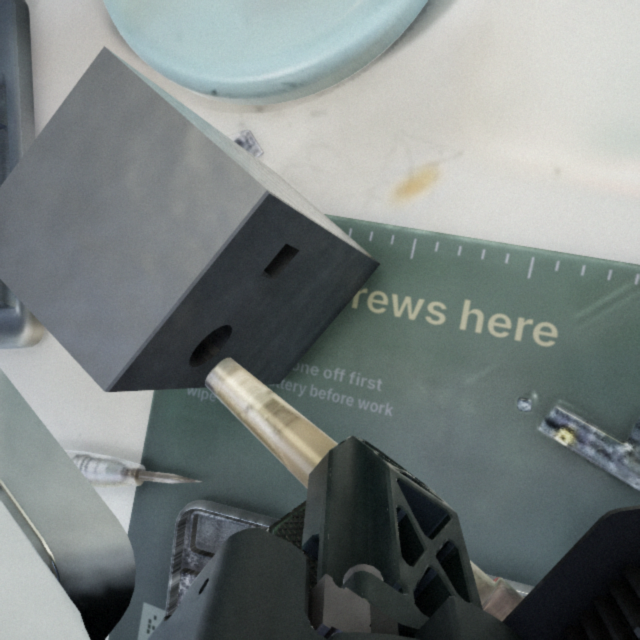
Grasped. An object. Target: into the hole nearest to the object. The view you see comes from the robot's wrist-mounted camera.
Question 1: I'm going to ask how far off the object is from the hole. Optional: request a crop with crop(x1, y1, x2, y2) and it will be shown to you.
crop(90, 260, 340, 510)
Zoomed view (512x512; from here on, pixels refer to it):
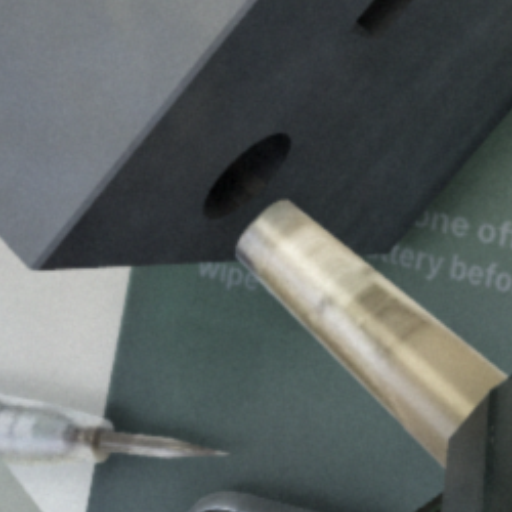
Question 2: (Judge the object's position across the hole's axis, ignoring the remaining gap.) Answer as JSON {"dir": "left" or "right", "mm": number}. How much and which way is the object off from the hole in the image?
{"dir": "left", "mm": 3.2}
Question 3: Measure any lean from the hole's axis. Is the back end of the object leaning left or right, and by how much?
Right, 2.9°
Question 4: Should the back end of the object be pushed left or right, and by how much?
Left, 2.9°
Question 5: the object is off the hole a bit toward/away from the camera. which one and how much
toward, 4.9 mm
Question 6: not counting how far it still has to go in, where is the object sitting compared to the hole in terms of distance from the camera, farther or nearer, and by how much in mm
nearer, 4.9 mm
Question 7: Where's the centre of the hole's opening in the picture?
[247, 176]
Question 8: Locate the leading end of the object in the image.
[260, 227]
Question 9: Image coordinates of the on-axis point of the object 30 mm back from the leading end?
[450, 398]
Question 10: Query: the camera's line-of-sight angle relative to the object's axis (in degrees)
73.3°
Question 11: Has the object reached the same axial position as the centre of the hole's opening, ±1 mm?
no
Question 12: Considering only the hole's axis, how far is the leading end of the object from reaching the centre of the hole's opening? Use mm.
7.5 mm
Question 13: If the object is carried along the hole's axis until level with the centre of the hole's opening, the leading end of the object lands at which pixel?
[218, 185]
